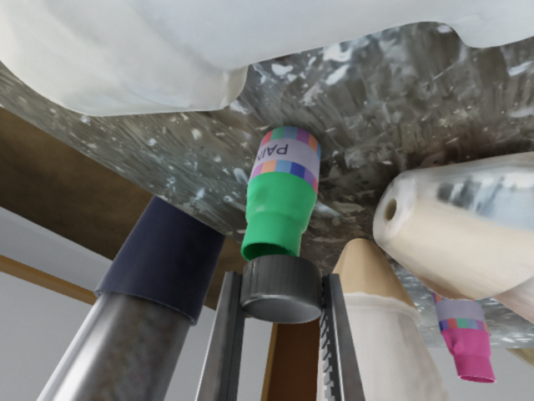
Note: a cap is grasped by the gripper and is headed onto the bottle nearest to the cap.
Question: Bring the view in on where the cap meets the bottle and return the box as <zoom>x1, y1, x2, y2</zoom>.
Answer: <zoom>210, 190, 380, 360</zoom>
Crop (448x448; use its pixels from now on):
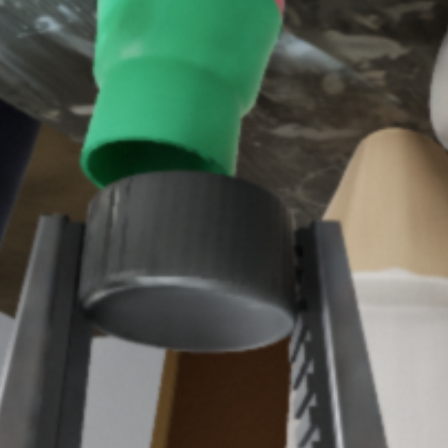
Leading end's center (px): [190, 218]
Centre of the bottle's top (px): [155, 176]
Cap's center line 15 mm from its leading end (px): [186, 307]
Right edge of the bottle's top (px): [233, 191]
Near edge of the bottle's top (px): [160, 138]
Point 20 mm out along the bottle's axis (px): [133, 286]
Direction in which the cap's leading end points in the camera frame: [0.07, -0.76, 0.64]
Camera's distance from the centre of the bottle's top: 12.5 cm
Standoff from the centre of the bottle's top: 6.5 mm
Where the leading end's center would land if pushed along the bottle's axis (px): [195, 185]
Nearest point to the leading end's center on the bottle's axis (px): [148, 210]
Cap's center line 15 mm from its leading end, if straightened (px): [176, 306]
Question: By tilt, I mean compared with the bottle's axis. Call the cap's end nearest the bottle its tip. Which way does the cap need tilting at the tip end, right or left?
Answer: Right
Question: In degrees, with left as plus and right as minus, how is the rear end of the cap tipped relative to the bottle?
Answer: -6°
